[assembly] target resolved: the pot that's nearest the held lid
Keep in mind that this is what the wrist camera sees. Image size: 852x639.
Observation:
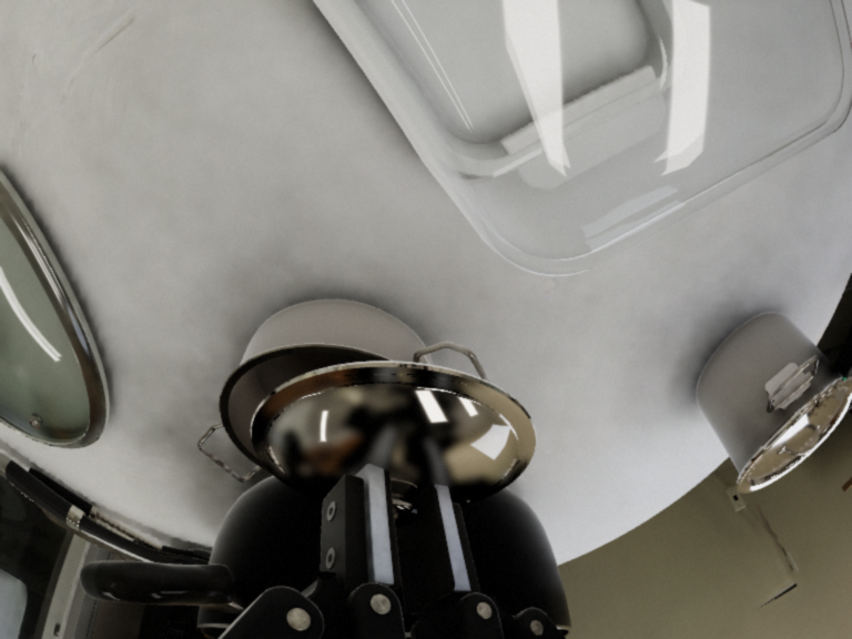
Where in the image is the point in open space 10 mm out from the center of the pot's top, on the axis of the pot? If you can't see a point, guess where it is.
(329, 456)
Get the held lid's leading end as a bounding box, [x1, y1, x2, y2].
[253, 357, 533, 508]
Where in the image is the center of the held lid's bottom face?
(392, 454)
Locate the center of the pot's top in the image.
(331, 435)
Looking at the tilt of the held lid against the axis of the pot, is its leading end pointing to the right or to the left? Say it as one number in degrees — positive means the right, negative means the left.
+1
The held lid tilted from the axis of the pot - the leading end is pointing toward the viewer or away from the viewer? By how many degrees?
Toward, 4°
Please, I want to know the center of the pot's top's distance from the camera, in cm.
15.6 cm
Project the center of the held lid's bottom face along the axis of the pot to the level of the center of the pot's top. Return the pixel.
(392, 419)
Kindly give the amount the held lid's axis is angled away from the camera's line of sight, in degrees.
60°
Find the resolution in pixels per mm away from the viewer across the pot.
1.5
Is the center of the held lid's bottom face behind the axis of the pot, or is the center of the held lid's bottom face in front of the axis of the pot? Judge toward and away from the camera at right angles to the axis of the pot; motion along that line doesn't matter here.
In front
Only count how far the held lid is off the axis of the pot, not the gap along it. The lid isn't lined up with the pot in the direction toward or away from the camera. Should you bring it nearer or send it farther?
Farther
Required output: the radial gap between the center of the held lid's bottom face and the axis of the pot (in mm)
26 mm
